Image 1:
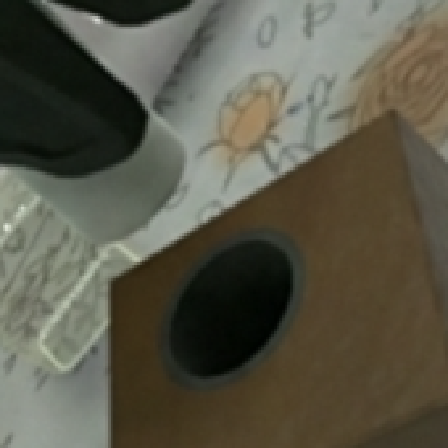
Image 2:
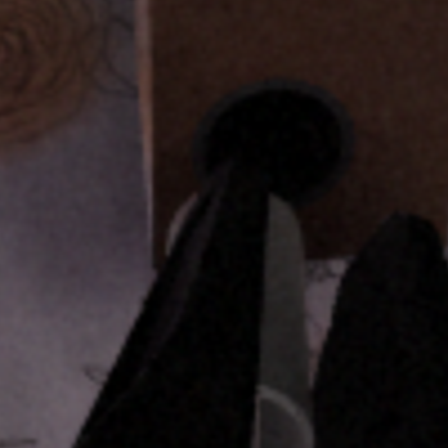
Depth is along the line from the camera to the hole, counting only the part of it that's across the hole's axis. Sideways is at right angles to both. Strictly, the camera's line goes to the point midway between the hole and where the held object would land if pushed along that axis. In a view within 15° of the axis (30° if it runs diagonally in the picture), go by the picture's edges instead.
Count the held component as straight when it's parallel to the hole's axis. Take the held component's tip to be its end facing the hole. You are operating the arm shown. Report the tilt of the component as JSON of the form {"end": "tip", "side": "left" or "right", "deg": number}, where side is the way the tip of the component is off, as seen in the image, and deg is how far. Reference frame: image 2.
{"end": "tip", "side": "right", "deg": 6.0}
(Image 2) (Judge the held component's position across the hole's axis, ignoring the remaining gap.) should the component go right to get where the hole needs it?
yes
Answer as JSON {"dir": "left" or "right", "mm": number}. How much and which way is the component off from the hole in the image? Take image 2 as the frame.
{"dir": "left", "mm": 6.6}
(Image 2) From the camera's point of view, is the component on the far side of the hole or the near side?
The near side
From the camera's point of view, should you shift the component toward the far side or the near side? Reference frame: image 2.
The far side
